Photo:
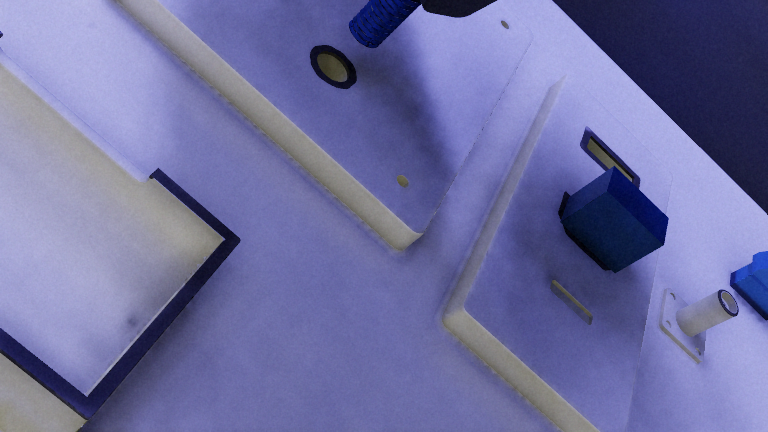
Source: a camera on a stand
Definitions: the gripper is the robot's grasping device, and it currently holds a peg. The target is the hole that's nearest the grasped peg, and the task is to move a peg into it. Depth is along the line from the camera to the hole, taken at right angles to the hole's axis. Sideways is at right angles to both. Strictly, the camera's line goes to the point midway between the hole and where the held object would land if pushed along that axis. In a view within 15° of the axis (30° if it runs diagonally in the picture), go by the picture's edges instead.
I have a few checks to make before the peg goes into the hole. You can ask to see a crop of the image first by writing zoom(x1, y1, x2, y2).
zoom(260, 0, 420, 160)
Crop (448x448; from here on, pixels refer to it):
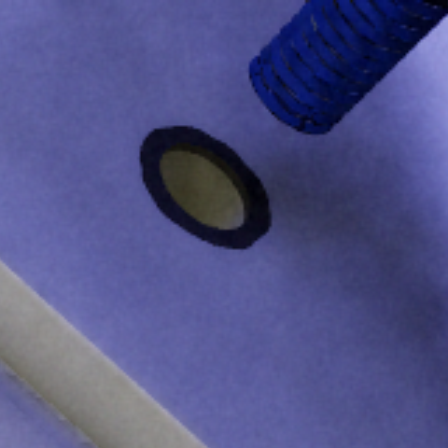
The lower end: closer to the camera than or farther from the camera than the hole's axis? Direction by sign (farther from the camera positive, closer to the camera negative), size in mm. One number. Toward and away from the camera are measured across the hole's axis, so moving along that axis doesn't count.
-1.6
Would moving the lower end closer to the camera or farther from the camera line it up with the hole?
Farther
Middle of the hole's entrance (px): (205, 186)
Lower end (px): (291, 95)
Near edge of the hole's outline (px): (184, 210)
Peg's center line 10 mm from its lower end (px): (370, 14)
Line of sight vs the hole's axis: 54°
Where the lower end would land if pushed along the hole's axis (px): (201, 198)
